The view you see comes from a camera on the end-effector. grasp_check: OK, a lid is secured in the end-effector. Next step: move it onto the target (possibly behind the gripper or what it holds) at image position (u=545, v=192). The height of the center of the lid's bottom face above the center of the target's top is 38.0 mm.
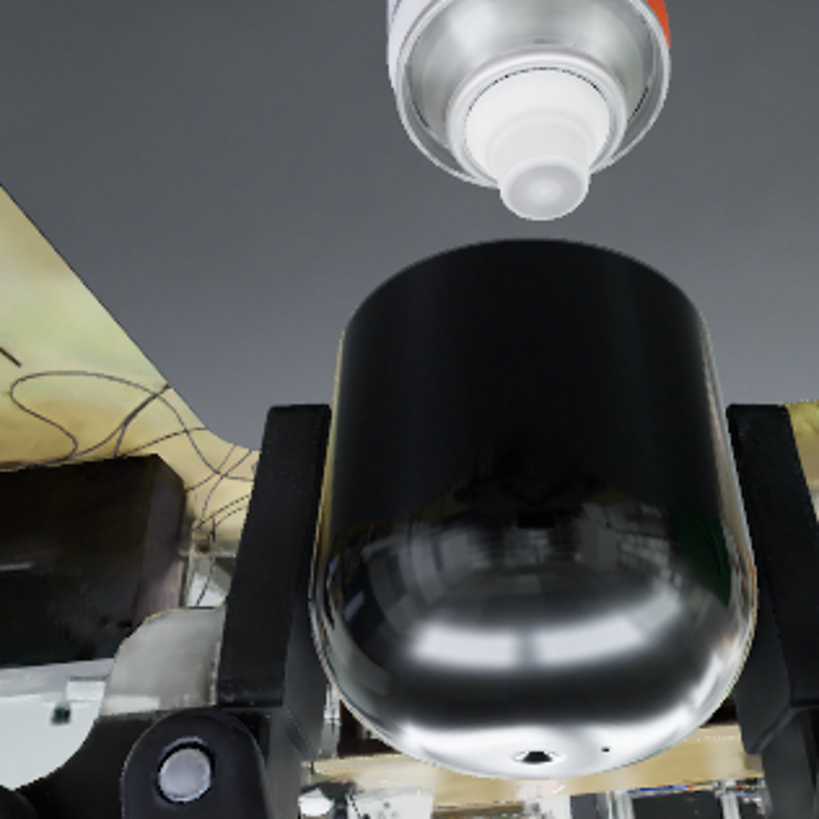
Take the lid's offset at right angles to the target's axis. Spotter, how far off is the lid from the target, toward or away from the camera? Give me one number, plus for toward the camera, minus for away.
+4.0 mm
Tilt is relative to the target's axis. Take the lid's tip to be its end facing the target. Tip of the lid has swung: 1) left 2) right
2
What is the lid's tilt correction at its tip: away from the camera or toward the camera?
The tip needs 7.4° toward the camera.
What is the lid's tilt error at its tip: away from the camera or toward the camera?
The tip is off by 7.4° away from the camera.
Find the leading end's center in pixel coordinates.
x=524, y=374
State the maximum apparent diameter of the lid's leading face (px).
373 px
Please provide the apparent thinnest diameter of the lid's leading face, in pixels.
235 px
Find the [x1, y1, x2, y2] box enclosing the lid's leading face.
[339, 236, 711, 472]
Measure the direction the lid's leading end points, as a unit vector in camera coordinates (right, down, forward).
[-0.01, -0.80, 0.60]
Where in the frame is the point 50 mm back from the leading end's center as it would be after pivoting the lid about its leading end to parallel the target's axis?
x=560, y=745
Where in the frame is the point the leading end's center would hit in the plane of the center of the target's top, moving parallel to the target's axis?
x=506, y=180
